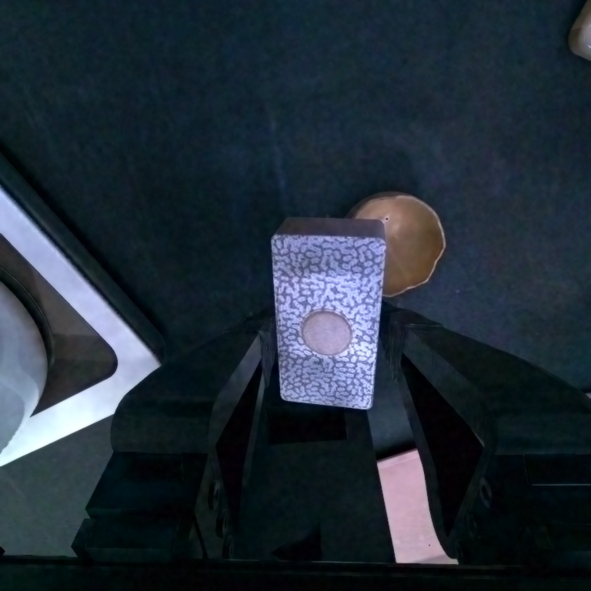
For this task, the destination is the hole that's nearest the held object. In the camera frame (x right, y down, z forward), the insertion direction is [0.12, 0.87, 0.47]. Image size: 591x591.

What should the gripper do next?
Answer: Swing the held object's tail end 5° to the left, pivoting on its leading end. Twist it 9° anticlockwise, as seen from its tail end. Shift the held object 12 mm to the left and 2 mm away from the viewer. Then slide it straight in.
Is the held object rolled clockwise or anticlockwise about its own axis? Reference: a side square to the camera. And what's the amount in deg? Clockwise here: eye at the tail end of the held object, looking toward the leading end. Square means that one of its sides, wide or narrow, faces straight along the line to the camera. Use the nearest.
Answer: 5° clockwise
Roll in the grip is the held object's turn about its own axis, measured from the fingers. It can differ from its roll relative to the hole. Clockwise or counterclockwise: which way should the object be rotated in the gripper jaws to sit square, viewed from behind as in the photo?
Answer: Counterclockwise
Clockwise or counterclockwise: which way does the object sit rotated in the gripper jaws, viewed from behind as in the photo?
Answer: Clockwise
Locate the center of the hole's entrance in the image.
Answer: (304, 422)
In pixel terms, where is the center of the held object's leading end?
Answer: (327, 388)
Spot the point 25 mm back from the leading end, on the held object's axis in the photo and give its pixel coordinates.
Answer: (328, 339)
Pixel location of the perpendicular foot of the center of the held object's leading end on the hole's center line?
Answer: (299, 388)
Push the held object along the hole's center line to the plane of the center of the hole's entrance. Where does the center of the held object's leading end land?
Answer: (331, 421)
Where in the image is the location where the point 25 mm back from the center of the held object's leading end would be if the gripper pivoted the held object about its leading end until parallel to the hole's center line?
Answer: (322, 339)
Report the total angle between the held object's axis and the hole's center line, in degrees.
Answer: 5
